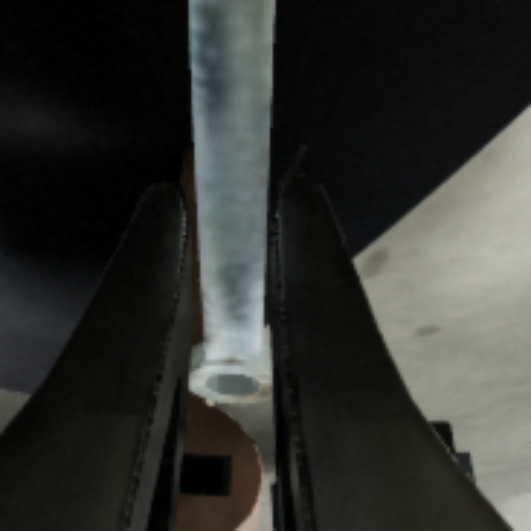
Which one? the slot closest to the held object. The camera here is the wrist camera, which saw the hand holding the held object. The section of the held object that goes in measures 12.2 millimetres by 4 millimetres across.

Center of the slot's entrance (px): [172, 472]
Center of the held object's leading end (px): [234, 391]
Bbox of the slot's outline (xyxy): [121, 451, 223, 493]
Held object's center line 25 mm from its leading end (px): [232, 303]
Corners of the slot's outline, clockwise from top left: [125, 451], [223, 458], [221, 493], [121, 486]
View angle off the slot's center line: 15°
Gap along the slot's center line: 11.3 mm
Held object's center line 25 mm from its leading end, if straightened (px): [234, 322]
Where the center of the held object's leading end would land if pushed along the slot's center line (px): [234, 416]
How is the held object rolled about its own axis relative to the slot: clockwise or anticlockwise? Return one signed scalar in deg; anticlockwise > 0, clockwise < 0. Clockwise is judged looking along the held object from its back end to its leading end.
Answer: 0
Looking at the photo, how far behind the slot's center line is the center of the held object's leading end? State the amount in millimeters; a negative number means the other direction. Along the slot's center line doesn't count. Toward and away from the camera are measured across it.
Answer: +8.6
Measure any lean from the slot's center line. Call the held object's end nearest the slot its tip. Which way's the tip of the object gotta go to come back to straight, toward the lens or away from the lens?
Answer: Away
